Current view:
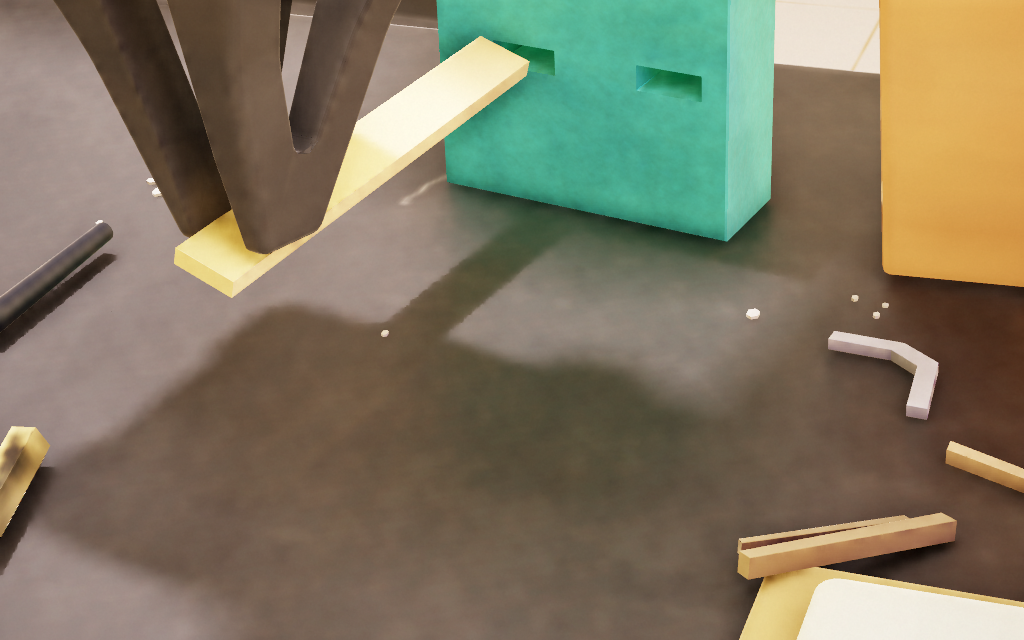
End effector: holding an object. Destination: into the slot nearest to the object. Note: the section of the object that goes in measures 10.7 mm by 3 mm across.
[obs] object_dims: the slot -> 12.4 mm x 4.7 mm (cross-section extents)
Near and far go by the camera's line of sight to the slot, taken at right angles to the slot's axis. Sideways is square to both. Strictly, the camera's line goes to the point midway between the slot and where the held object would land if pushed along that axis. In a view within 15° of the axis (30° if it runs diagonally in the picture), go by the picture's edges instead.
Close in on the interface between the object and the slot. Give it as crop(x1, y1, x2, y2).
crop(370, 0, 600, 230)
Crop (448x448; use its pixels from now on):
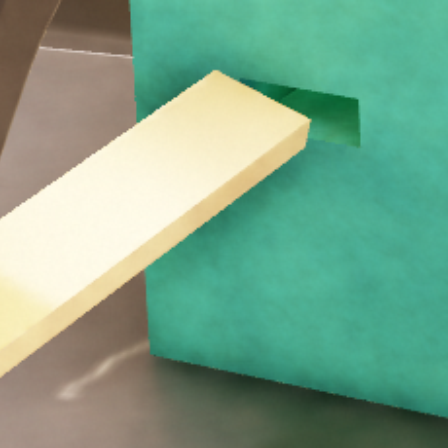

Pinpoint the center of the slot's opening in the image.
(299, 112)

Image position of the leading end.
(261, 107)

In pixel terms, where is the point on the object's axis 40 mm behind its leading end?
(18, 280)

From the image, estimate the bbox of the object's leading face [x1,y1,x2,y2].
[209, 69, 314, 145]

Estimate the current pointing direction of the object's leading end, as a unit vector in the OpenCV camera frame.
[0.50, -0.45, 0.74]

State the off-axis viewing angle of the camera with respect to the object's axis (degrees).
38°

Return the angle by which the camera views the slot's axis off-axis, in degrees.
37°

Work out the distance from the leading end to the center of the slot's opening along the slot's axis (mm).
2.4 mm

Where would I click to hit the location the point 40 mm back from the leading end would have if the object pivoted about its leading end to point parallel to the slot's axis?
(22, 272)

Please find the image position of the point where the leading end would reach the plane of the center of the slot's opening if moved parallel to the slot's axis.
(274, 98)

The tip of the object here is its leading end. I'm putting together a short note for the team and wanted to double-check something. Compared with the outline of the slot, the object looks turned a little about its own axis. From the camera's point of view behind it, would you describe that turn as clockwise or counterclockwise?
Clockwise

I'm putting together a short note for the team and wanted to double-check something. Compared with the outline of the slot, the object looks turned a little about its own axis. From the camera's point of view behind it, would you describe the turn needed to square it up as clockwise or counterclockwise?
Counterclockwise

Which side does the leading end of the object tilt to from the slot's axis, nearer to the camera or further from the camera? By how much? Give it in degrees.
Nearer, 1°

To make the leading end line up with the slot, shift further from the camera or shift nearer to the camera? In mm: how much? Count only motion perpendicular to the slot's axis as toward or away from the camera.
Nearer, 1.4 mm
